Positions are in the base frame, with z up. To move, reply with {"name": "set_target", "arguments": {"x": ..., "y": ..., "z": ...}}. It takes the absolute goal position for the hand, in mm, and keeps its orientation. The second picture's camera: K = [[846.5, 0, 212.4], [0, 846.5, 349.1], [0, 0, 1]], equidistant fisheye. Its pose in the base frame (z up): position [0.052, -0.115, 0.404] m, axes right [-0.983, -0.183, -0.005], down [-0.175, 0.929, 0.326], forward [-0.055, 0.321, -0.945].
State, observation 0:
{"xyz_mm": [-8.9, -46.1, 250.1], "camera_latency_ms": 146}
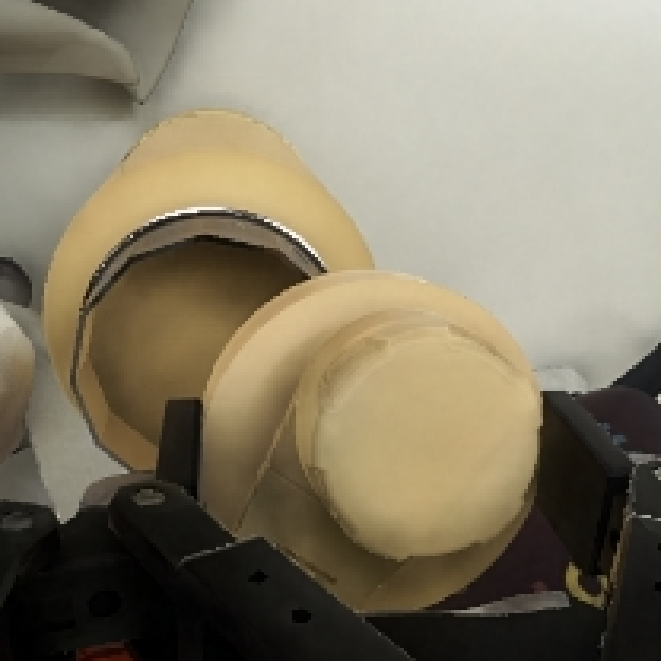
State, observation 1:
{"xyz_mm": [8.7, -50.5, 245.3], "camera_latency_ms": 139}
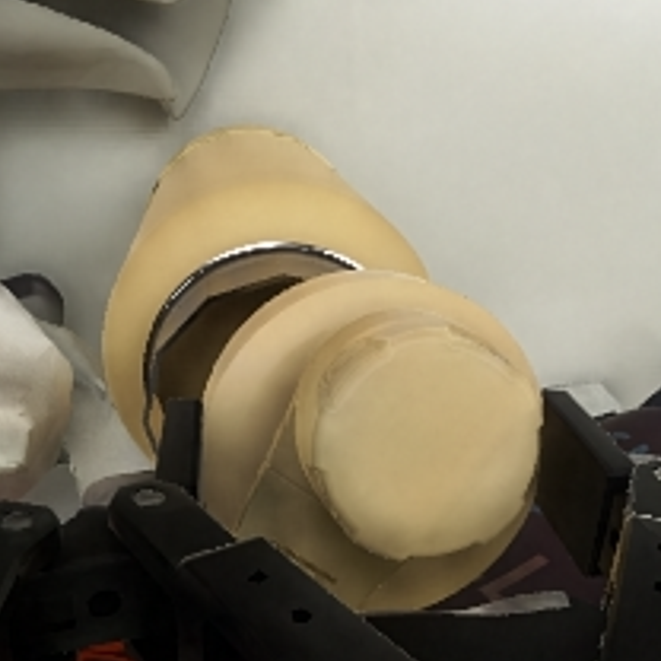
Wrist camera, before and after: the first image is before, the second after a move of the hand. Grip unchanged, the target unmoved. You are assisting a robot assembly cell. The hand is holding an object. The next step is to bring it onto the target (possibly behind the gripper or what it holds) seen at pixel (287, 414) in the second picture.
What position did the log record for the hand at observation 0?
[-8.9, -46.1, 250.1]
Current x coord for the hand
8.7 mm
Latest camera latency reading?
139 ms
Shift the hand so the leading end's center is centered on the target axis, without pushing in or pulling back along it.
{"name": "set_target", "arguments": {"x": 24.0, "y": -48.9, "z": 245.3}}
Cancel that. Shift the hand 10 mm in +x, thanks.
{"name": "set_target", "arguments": {"x": 18.7, "y": -50.5, "z": 245.3}}
